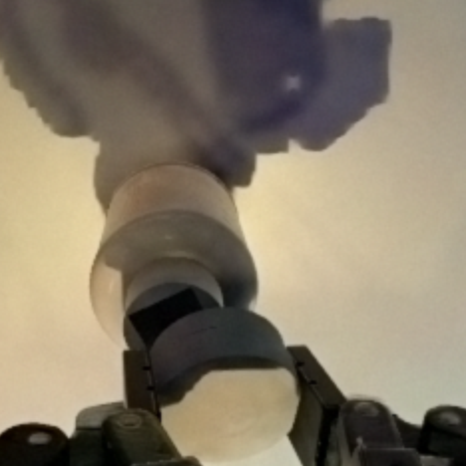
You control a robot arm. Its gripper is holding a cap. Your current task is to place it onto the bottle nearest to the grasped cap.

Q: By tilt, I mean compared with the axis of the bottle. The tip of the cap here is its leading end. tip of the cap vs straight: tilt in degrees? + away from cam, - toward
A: -10°

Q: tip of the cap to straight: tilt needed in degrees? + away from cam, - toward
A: +10°

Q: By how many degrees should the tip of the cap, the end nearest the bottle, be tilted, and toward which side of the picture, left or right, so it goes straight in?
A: 4° to the right

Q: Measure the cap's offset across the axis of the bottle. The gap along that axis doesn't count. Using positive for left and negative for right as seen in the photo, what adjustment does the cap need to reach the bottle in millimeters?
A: +11 mm

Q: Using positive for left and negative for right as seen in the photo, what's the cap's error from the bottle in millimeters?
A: -11 mm

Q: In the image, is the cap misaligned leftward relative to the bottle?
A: No
